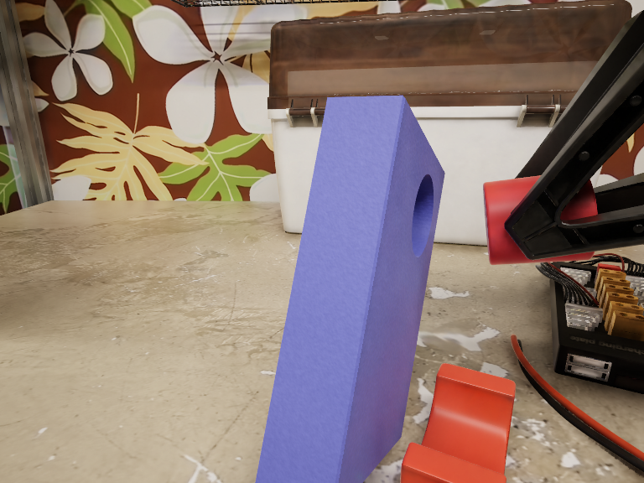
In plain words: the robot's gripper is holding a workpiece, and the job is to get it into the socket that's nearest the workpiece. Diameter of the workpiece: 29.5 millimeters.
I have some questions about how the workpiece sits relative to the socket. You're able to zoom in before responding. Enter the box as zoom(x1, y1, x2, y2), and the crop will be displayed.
zoom(380, 90, 630, 340)
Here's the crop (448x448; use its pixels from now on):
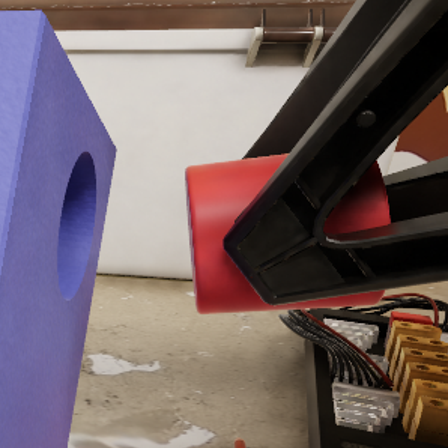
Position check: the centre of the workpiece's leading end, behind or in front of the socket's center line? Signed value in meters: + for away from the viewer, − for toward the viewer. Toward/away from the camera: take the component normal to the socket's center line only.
-0.0004
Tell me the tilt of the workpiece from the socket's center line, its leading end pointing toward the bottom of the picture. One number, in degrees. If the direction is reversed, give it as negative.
12
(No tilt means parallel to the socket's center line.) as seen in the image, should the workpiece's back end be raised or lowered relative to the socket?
it should be lowered.
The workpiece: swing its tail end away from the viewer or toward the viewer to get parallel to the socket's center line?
toward
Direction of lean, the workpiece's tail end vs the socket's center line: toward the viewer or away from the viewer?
away
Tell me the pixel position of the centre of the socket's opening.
(78, 226)
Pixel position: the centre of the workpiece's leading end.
(190, 240)
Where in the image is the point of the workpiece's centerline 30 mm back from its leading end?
(366, 225)
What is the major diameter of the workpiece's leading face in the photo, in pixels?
149 px
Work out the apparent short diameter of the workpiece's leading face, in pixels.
4 px
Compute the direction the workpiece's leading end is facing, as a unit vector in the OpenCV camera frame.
[-0.93, 0.08, 0.36]
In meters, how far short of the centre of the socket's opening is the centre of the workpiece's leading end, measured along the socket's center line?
0.0225 m
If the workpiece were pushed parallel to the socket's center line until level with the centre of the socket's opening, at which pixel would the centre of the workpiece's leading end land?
(77, 228)
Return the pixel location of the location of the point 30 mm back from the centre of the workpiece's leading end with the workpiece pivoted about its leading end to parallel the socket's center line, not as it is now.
(368, 259)
